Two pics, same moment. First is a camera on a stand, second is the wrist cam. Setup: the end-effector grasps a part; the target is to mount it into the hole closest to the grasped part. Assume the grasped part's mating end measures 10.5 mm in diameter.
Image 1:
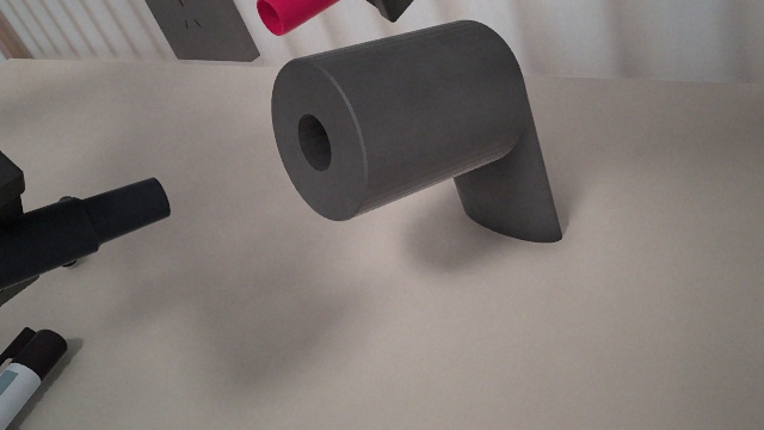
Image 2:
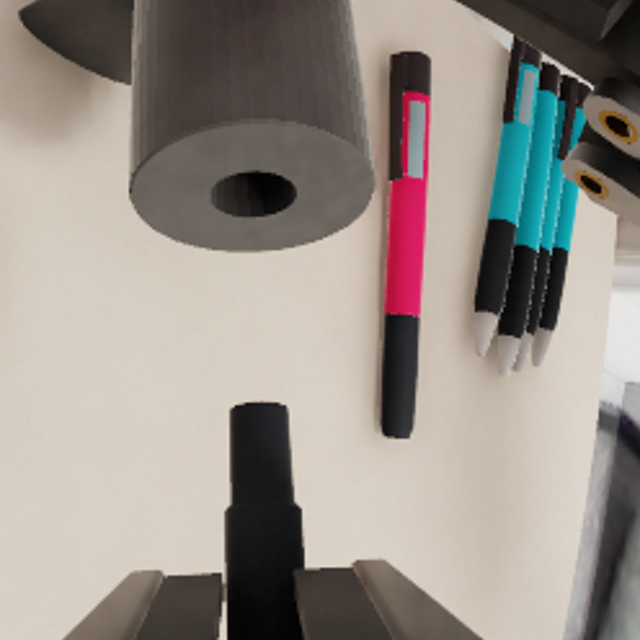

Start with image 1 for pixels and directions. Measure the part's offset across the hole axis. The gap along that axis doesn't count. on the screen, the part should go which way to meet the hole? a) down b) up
b
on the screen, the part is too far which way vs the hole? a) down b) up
a
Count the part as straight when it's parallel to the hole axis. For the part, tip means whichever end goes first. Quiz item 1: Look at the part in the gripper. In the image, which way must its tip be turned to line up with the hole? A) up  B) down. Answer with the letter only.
B
